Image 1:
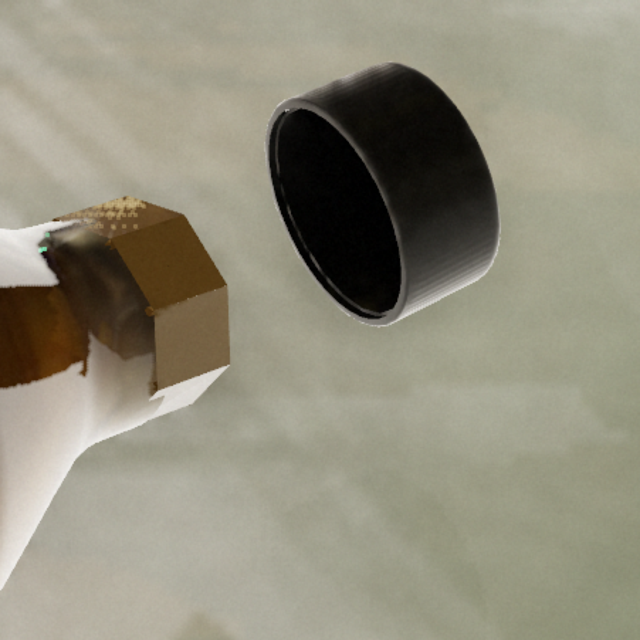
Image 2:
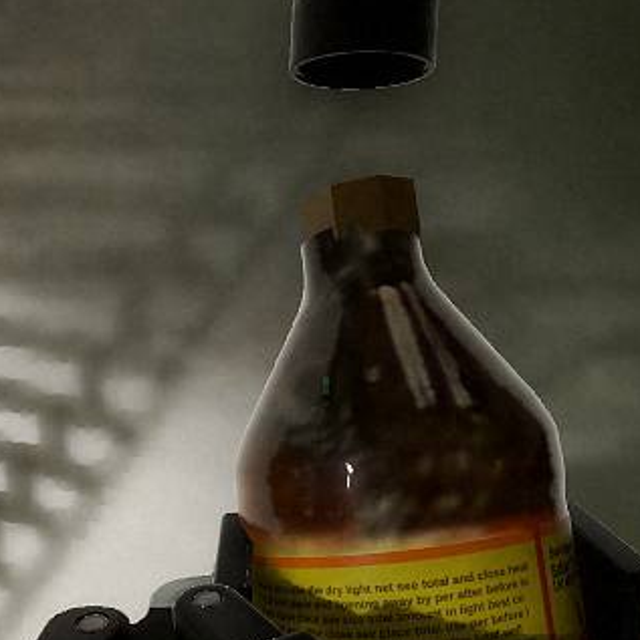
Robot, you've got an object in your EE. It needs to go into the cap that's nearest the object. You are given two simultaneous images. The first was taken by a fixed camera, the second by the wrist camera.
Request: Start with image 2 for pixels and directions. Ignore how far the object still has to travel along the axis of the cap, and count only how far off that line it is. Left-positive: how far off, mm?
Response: -0.7 mm

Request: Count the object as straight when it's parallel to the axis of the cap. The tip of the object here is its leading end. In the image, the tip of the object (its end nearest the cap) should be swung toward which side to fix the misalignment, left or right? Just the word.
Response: right

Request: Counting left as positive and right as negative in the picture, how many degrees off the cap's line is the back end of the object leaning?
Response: -11°

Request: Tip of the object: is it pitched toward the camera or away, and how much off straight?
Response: Away, 13°
